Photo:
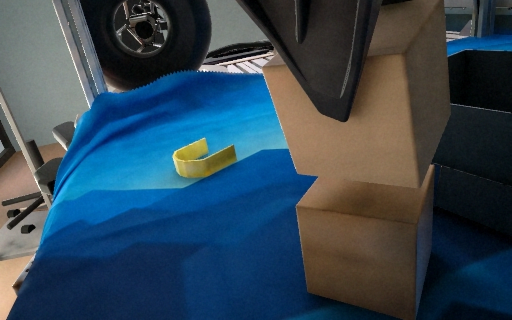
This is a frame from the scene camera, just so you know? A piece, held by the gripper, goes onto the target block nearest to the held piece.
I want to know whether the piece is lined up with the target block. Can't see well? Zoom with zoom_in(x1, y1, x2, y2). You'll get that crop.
zoom_in(222, 10, 512, 300)
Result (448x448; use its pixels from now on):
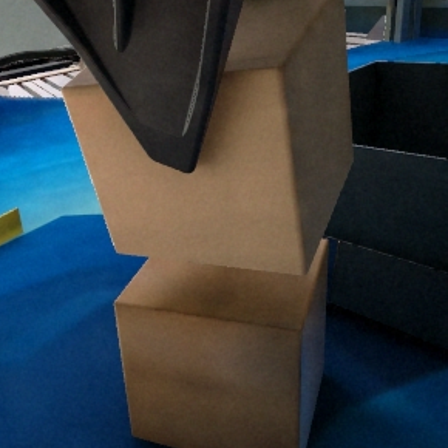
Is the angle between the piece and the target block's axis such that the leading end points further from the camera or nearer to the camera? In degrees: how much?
Further, 10°
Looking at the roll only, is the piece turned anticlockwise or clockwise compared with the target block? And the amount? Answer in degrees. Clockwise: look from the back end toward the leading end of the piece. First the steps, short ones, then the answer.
Across its leading end, its midline runs from (153, 203) to (333, 213)
Matched to the target block, that would run from (149, 208) to (335, 207)
So it's rolled about 6° clockwise
Final answer: Clockwise, 6°
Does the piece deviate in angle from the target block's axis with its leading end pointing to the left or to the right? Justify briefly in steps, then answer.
Leading end at (234, 207)
30 mm back along its center line: (218, 126)
If it were straight, that would be at (231, 118)
The difference has a component of 13.1 px to the left
At about 3.43 px/mm, that's 13.1 / 3.43 = 3.8 mm
Its back end leans asin(3.8 / 30) = 7° that way, so its leading end points to the right
Final answer: Right
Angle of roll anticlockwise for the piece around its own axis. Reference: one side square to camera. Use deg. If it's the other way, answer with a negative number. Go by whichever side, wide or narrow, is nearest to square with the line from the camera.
-25
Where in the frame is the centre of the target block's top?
(224, 269)
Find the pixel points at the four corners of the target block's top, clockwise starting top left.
(172, 225), (329, 238), (302, 333), (111, 302)
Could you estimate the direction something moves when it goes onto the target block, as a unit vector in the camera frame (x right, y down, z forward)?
[0.16, 0.90, 0.41]
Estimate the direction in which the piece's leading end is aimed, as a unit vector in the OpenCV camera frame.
[0.32, 0.79, 0.51]
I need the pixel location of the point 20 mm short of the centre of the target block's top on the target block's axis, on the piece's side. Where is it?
(222, 216)
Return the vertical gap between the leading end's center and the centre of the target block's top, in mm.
22.9 mm
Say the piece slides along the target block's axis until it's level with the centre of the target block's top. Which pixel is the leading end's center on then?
(236, 268)
